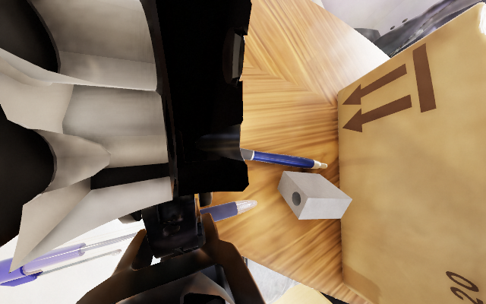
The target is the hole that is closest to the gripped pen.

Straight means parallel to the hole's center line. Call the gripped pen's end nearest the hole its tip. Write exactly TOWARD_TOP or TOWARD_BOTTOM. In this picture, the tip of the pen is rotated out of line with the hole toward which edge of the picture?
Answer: TOWARD_TOP
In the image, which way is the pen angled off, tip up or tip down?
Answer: Tip up
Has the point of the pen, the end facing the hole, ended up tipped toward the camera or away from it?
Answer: Away from it
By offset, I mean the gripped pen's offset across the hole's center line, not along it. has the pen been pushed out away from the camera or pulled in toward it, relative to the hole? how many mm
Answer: pushed out away from the camera, 9.1 mm
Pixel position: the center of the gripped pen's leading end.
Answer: (256, 202)
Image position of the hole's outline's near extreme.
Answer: (300, 198)
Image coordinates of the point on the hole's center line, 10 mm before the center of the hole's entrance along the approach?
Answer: (285, 198)
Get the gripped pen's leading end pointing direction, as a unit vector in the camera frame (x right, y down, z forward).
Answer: [0.92, -0.10, 0.38]
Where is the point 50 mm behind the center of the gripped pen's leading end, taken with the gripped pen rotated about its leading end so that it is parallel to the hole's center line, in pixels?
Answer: (189, 201)
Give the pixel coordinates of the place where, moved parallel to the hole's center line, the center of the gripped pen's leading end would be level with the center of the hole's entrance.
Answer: (289, 203)
